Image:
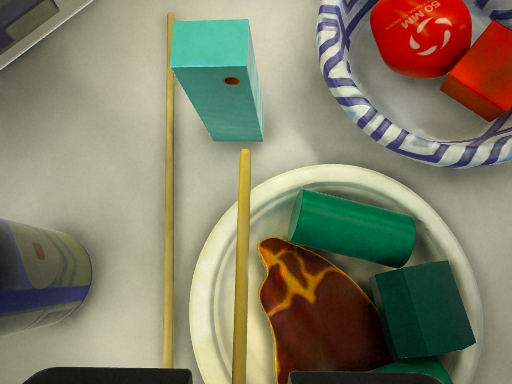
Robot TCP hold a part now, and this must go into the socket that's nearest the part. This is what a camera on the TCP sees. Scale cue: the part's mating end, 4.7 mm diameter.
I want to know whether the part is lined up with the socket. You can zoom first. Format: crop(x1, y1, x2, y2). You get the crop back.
crop(150, 30, 340, 220)
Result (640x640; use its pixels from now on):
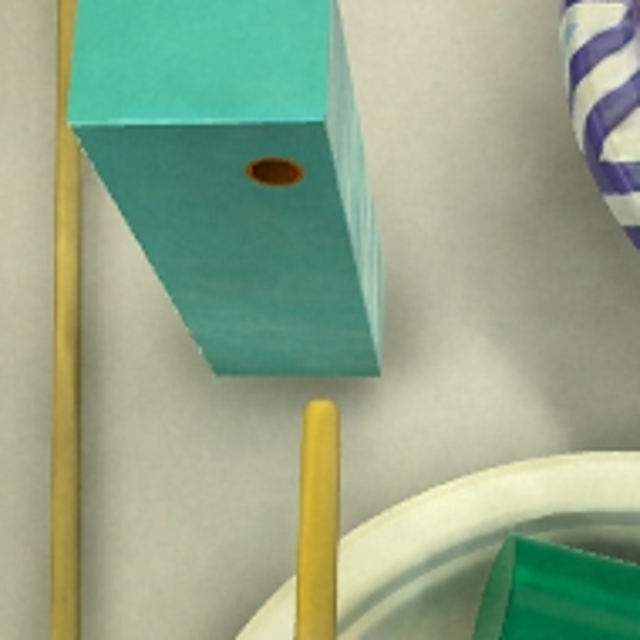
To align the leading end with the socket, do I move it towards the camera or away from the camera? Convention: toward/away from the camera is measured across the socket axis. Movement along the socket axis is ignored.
towards
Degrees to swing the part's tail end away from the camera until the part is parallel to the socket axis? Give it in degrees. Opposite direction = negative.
1
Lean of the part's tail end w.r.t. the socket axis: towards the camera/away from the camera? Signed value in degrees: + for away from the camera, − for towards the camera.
-1
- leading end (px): [322, 404]
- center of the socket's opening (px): [274, 172]
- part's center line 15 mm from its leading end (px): [318, 525]
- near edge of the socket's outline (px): [274, 160]
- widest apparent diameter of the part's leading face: 37 px
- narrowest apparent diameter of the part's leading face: 12 px
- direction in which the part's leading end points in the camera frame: [0.02, -0.97, 0.23]
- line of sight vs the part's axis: 71°
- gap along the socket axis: 28.9 mm
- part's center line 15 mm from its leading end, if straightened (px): [316, 525]
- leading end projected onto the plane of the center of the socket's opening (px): [331, 183]
